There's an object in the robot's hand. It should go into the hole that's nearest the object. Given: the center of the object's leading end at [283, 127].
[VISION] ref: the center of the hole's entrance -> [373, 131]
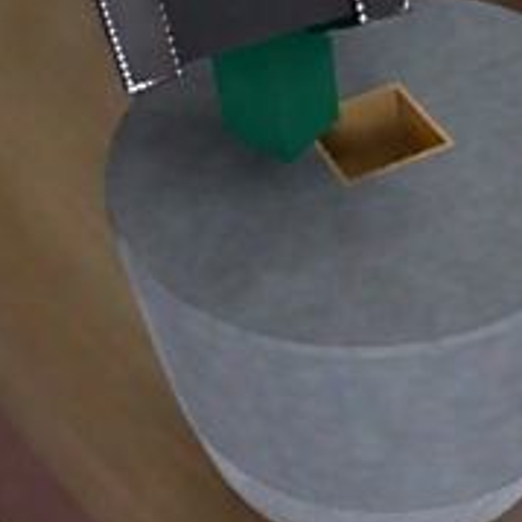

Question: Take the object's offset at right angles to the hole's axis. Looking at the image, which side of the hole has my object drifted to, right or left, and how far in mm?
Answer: Left, 9 mm

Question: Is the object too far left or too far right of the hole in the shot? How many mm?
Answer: Left, 9 mm

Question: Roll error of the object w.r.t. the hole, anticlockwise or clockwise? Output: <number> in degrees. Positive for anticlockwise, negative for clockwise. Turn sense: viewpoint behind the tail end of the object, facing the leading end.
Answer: +28

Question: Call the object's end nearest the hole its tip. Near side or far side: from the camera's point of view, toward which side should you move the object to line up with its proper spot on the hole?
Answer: Far side
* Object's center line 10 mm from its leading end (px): [270, 40]
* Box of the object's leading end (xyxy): [226, 92, 340, 164]
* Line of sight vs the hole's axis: 51°
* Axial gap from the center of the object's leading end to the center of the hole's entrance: 2 mm
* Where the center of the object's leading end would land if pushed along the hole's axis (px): [286, 145]
